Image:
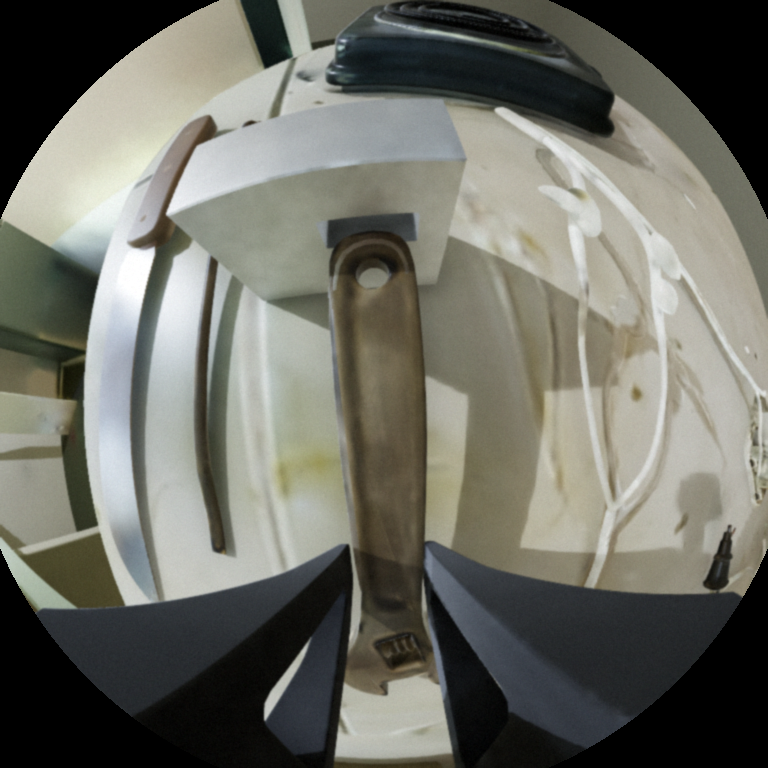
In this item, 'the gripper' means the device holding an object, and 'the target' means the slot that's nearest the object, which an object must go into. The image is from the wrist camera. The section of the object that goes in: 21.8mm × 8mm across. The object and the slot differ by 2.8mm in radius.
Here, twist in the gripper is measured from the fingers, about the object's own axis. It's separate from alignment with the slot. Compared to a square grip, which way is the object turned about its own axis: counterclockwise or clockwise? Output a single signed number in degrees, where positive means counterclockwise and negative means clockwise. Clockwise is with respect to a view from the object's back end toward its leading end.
1

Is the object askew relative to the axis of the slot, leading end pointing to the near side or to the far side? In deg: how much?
8° to the near side

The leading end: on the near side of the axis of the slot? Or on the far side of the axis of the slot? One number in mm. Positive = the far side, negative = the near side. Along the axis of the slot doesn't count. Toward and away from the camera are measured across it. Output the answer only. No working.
-0.1

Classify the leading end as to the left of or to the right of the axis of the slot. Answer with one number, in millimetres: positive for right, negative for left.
0.2

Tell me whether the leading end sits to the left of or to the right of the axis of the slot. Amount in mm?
0.2 mm right
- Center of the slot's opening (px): x=369, y=230
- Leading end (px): x=370, y=236
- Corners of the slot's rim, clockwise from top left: x=314, y=222, x=419, y=212, x=417, y=241, x=326, y=248
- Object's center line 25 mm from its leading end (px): x=374, y=323
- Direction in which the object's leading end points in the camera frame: [-0.05, -1.00, -0.02]
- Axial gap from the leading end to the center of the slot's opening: 2.2 mm
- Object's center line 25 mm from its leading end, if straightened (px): x=374, y=320
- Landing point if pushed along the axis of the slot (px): x=370, y=230
